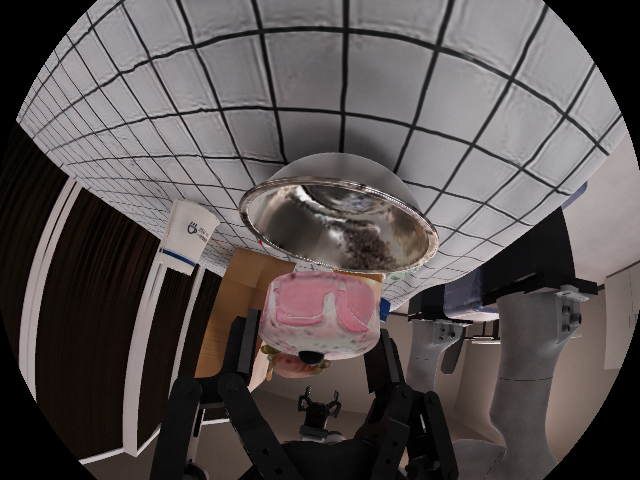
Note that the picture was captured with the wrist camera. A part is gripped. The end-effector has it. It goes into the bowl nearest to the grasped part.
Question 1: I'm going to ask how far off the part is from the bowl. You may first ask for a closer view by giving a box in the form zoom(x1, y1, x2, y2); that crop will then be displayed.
zoom(160, 100, 510, 450)
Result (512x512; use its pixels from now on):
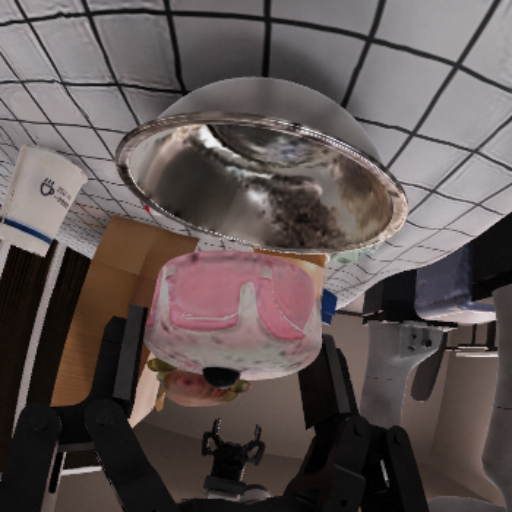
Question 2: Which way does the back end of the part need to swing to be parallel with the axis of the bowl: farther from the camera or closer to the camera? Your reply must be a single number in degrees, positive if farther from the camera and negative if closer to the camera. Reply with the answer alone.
13
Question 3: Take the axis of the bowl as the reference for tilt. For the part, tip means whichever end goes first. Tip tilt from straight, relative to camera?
13° away from the camera.
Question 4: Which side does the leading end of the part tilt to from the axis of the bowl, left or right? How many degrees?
left, 8 degrees
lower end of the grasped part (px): (238, 282)
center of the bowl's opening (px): (256, 209)
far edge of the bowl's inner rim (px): (248, 245)
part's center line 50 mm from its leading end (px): (229, 400)
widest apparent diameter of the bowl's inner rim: 280 px
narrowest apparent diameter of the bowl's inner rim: 118 px
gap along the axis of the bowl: 34.3 mm
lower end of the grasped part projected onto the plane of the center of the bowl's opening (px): (254, 209)
